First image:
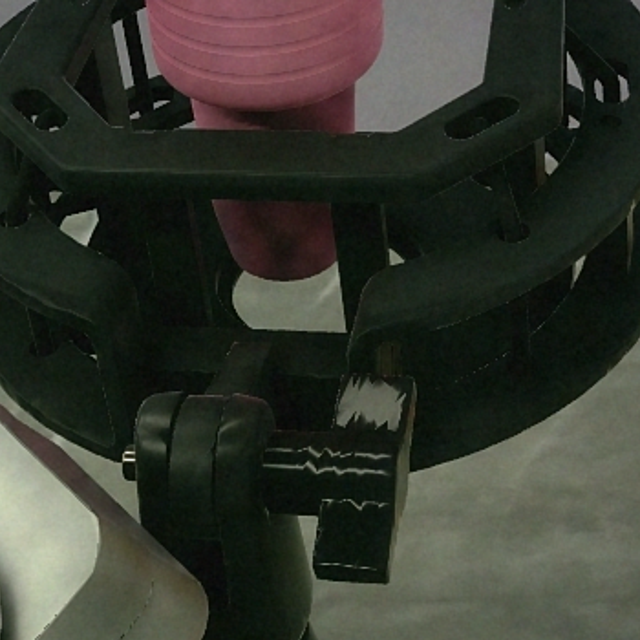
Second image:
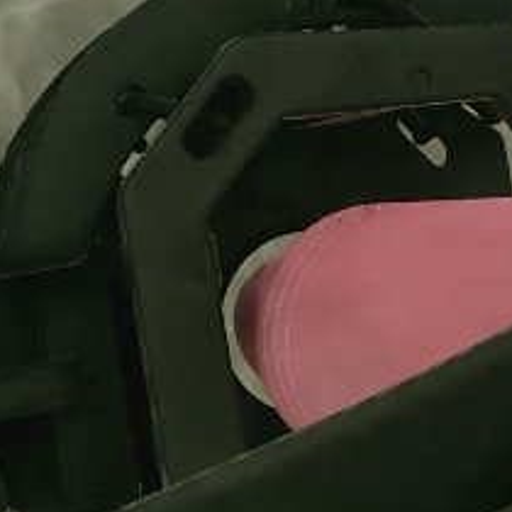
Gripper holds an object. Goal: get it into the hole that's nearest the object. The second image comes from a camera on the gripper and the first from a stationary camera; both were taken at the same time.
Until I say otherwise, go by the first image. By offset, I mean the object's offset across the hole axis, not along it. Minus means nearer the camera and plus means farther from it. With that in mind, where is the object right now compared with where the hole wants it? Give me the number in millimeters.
-6 mm
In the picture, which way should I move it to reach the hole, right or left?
right
